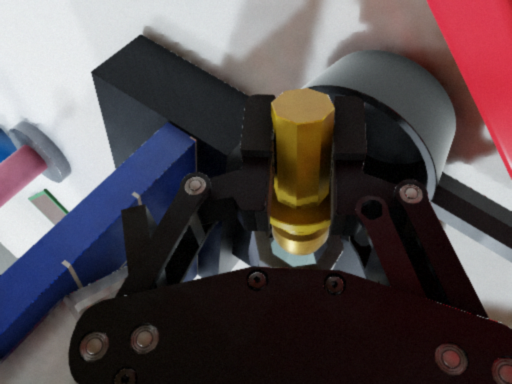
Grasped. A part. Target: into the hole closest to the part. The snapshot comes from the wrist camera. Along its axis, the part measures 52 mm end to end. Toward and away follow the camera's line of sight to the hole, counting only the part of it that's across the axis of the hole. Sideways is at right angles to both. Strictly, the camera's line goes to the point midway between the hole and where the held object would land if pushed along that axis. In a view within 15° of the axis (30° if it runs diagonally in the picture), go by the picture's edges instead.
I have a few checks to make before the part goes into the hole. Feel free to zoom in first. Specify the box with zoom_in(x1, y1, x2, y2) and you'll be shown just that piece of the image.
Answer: zoom_in(160, 80, 420, 340)
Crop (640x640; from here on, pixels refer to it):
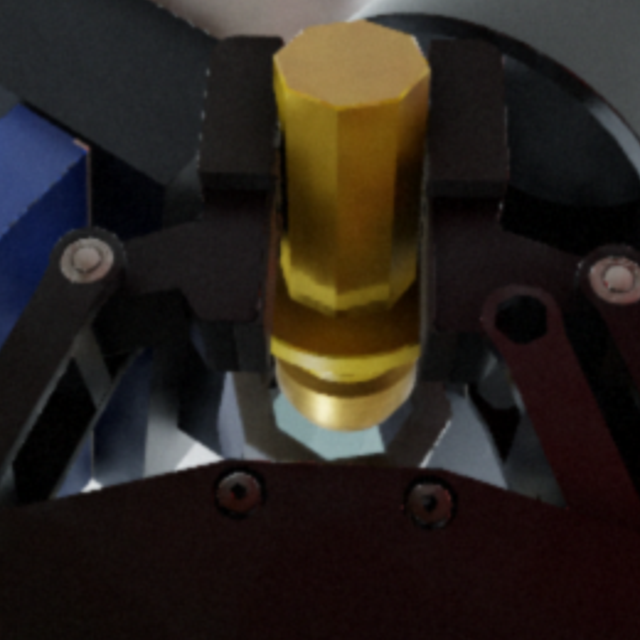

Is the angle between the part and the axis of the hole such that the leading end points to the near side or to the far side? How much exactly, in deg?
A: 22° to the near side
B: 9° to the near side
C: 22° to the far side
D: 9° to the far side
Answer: B

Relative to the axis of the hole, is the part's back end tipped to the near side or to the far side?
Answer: far side

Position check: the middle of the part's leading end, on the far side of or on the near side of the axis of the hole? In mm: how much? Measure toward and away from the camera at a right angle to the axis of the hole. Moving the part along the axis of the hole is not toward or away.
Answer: near side, 2.0 mm

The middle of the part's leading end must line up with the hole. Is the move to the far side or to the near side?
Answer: far side

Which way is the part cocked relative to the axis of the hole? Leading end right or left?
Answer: right

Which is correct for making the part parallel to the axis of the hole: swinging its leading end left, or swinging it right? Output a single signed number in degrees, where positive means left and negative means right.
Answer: 12
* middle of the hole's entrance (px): (341, 387)
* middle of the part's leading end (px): (345, 389)
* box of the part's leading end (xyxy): [285, 344, 405, 436]
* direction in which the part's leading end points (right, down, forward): [0.05, 0.71, 0.70]
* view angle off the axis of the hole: 29°
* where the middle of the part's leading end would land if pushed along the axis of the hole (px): (340, 401)
